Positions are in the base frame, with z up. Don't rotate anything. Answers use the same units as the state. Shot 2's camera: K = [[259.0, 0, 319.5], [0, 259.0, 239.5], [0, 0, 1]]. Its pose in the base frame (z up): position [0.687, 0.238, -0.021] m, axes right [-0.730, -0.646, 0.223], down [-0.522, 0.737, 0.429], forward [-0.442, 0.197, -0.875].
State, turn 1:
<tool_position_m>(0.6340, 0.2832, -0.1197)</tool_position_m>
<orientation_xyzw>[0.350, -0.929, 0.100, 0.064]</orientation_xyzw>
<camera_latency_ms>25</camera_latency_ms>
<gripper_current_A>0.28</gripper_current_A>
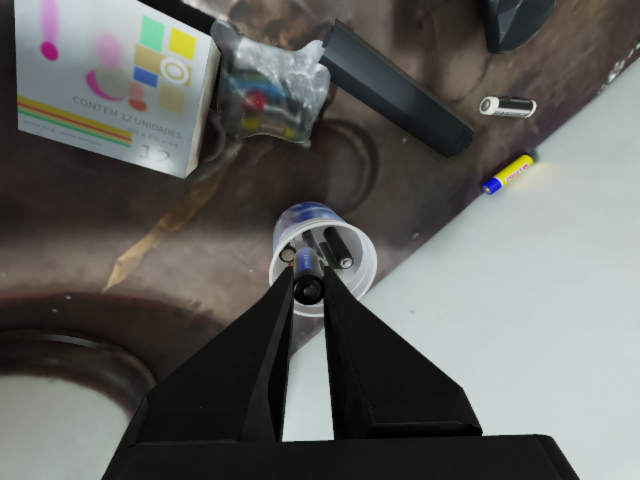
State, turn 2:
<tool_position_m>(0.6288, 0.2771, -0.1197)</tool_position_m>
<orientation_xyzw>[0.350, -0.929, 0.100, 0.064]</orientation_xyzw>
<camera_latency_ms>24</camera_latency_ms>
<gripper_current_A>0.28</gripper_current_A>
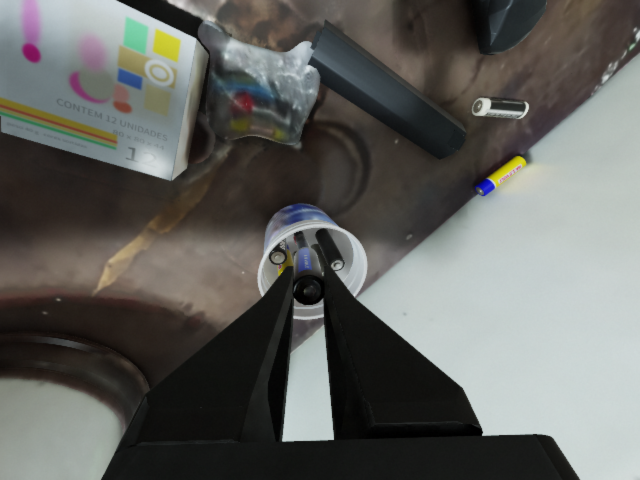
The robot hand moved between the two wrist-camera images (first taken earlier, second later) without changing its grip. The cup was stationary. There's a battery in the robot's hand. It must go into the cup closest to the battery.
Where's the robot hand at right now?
(0.6288, 0.2771, -0.1197)
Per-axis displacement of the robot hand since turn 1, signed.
(-0.0052, -0.0061, 0.0000)
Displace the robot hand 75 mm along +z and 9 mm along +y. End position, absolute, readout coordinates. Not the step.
(0.6288, 0.2861, -0.0447)
